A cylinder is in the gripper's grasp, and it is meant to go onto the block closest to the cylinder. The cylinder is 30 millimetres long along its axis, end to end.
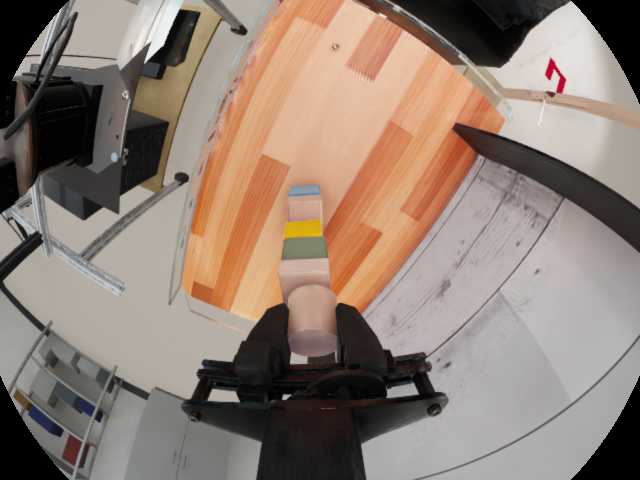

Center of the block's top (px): (305, 292)
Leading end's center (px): (312, 301)
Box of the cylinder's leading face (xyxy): [288, 284, 336, 315]
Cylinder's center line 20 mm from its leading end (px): (313, 328)
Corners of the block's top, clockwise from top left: (277, 274), (330, 272), (330, 307), (284, 309)
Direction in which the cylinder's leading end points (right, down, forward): [-0.03, -0.57, 0.82]
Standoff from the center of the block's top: 4.6 mm
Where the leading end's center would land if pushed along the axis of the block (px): (312, 295)
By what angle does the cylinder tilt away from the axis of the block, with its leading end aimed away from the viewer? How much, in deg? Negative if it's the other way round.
-4
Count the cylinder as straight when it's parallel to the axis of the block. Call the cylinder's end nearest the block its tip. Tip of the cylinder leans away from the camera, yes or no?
No
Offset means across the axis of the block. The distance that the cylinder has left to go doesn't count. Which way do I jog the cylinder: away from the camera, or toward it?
toward
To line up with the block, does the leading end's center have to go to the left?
Yes
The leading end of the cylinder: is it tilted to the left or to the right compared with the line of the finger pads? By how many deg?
0°
